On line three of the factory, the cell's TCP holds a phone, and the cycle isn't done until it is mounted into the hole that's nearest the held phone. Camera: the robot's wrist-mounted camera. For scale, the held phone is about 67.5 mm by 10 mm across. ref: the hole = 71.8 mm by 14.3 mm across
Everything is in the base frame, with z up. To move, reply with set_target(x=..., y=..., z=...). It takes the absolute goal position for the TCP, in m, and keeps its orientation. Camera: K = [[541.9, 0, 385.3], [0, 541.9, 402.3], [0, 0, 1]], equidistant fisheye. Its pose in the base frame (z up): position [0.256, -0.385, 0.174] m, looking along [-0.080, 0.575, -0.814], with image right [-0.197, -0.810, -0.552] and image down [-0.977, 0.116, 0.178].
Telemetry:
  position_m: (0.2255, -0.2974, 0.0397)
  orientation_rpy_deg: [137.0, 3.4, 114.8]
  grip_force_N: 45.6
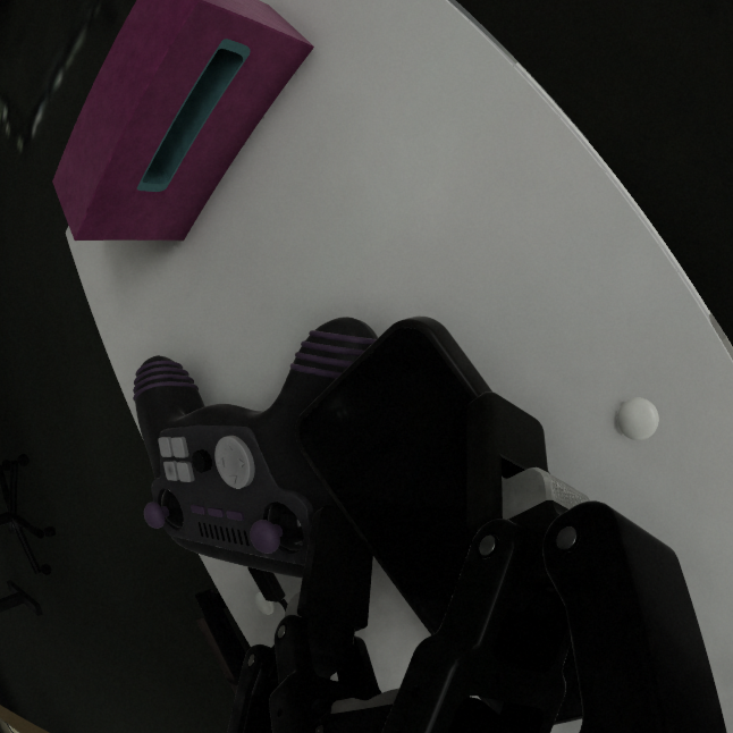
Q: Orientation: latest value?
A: [137.0, 3.4, 114.8]
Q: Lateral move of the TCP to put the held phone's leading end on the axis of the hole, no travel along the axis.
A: set_target(x=0.2244, y=-0.2954, z=0.0316)
